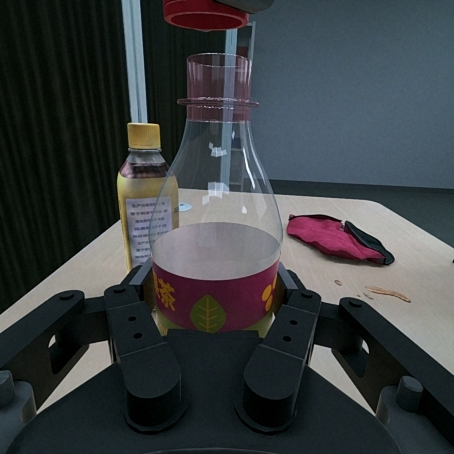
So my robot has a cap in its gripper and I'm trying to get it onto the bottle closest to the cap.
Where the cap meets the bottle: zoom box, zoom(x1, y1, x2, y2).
zoom(140, 0, 290, 150)
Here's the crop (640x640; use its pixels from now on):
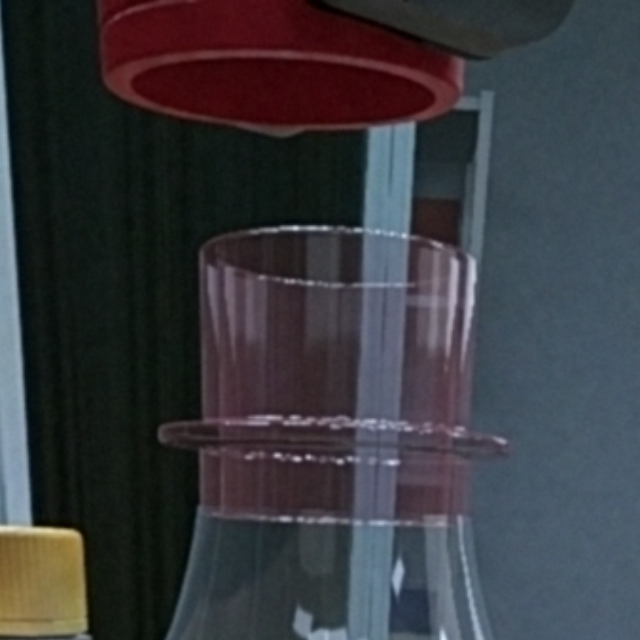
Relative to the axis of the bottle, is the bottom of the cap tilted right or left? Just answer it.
Right
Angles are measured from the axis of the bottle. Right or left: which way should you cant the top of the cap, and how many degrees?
Right, 1.7 degrees
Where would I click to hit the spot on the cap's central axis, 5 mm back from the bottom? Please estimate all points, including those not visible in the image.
[283, 17]
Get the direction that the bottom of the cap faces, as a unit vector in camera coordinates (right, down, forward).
[-0.03, 0.88, 0.48]
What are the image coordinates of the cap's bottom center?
[284, 95]
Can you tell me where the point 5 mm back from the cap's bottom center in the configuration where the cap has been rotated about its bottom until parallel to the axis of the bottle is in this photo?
[285, 19]
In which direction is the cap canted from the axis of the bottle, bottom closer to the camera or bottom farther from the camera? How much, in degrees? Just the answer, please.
Farther, 6.0°
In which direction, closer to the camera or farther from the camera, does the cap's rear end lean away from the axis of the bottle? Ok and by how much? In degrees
Closer, 6.0°
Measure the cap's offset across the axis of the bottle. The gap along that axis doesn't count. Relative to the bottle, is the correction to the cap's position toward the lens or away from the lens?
Away from the lens
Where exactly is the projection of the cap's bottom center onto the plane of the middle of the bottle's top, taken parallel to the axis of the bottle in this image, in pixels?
[282, 248]
